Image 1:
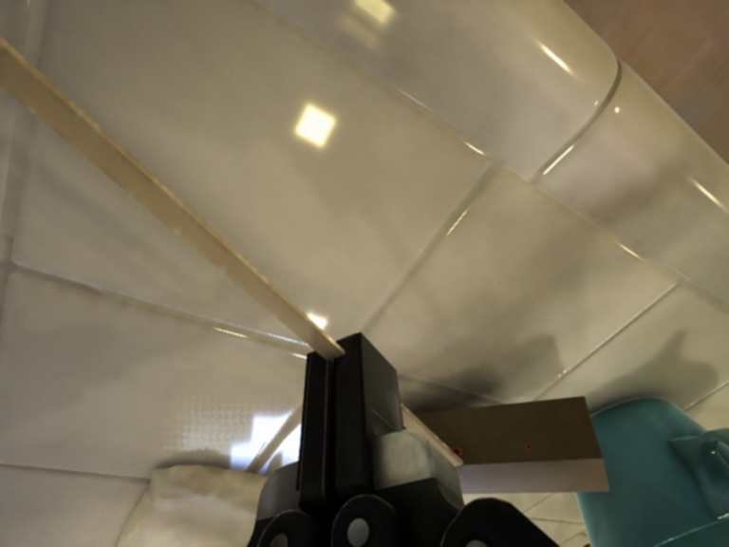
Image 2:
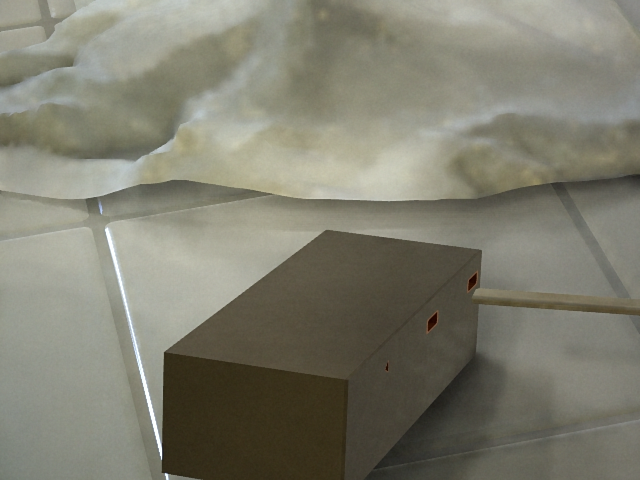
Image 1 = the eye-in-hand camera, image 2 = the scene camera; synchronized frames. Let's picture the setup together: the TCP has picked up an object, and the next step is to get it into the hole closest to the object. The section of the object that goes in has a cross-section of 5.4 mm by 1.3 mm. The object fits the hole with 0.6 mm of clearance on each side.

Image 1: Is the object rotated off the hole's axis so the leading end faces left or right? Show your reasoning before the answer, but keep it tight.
Leading end at x=457, y=464
50 mm back along its center line: x=399, y=413
If it were straight, that would be at x=407, y=403
The difference has a component of 8.6 px left
At about 3.14 px/mm, that's 8.6 / 3.14 = 2.7 mm
Its tail end leans asin(2.7 / 50) = 3° that way, so its leading end points right
=> Right
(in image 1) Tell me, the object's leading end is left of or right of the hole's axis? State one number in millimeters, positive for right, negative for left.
+3.8
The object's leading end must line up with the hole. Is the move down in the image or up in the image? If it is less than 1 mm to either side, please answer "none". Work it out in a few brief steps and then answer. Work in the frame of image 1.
Leading end at x=457, y=464, hole at x=451, y=452
Gap along the axis ≈ 9.6 mm
Pushed straight in, it lands at x=464, y=472
Its miss has a component of 22.7 px down in the image
Scale that way ≈ 2.58 px/mm
Offset = 22.7 / 2.58 = 8.8 mm
=> Up
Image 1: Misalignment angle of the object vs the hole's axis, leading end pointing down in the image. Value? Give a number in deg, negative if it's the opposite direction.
-3
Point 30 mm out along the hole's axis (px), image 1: x=426, y=420
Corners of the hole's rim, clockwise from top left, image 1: x=443, y=449, x=459, y=448, x=459, y=454, x=444, y=455
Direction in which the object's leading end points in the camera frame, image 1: [0.50, 0.61, 0.62]
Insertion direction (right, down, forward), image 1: [0.45, 0.66, 0.60]
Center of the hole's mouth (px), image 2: x=432, y=321
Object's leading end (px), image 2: x=473, y=295
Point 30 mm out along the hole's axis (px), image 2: x=578, y=342
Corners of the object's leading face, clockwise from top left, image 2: x=476, y=287, x=476, y=293, x=471, y=304, x=470, y=298
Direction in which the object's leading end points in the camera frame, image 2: [-0.96, -0.06, 0.28]
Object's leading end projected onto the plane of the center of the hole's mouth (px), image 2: x=427, y=289
